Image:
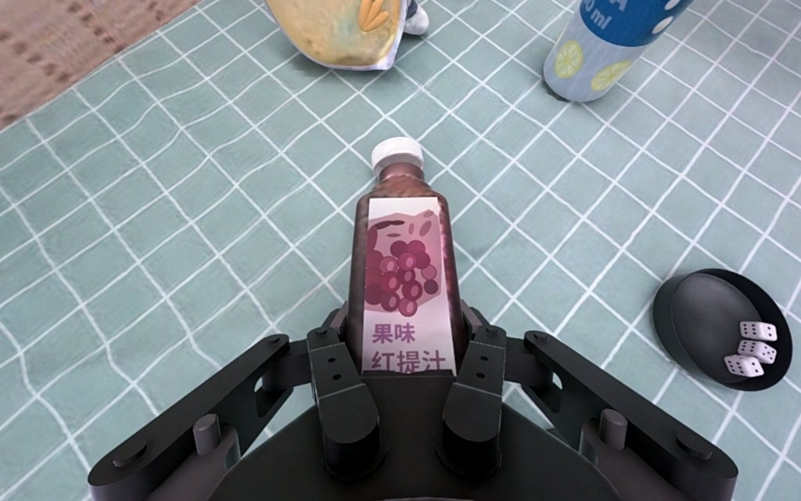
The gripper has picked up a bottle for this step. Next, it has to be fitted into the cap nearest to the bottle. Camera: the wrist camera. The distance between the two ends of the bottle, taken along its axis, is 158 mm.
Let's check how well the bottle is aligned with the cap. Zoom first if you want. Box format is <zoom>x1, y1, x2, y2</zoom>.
<zoom>270, 130, 560, 420</zoom>
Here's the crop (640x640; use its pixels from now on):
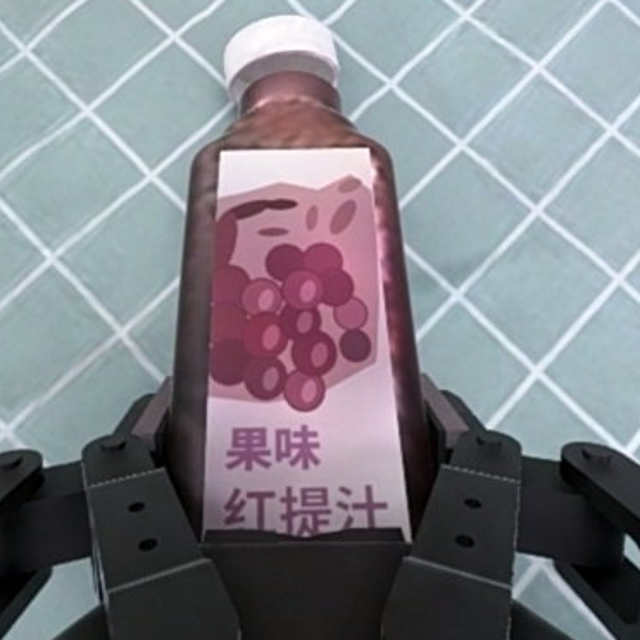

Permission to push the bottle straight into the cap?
Not yet. Tilt the bottle's rear end 6 degrees to the right and 15 degrees away from the viewer, pivoting on its leading end. Shift the bottle 0.7 mm to the left and 2.9 mm away from the viewer. Then push it straight in.

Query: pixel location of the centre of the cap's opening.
[284, 86]

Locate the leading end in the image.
[290, 110]

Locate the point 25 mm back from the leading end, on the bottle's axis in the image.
[292, 167]

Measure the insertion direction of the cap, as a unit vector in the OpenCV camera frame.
[-0.16, -0.96, 0.23]

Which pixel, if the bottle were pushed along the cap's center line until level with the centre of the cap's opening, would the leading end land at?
[285, 81]
